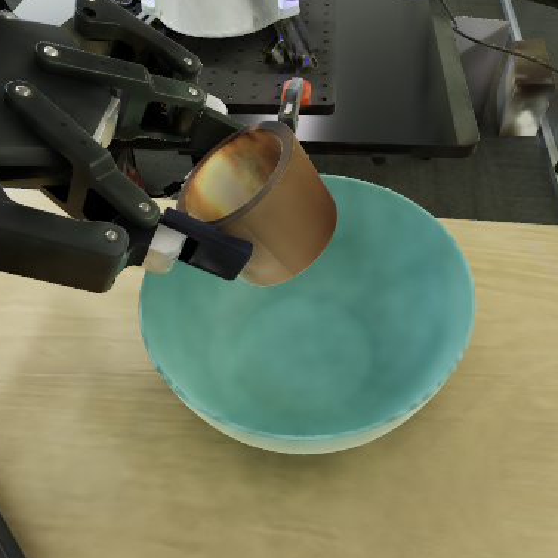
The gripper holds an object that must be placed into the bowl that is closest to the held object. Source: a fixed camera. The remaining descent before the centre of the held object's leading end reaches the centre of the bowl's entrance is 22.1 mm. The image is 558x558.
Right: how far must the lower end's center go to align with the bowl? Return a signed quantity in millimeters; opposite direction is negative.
10

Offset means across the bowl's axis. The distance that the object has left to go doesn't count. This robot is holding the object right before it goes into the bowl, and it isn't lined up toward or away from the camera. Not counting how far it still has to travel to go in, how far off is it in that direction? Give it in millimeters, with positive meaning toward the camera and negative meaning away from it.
-9 mm

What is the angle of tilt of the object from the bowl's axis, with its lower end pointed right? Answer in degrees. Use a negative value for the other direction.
30

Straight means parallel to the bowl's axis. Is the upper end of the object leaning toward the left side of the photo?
Yes

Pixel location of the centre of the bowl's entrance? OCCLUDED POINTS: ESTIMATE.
[308, 281]

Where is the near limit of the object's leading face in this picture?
[285, 283]

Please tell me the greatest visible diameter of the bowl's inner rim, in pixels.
329

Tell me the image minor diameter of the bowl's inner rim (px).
259

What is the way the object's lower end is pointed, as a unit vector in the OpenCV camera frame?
[0.50, 0.51, 0.70]

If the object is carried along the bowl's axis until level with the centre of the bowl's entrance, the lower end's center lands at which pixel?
[287, 268]
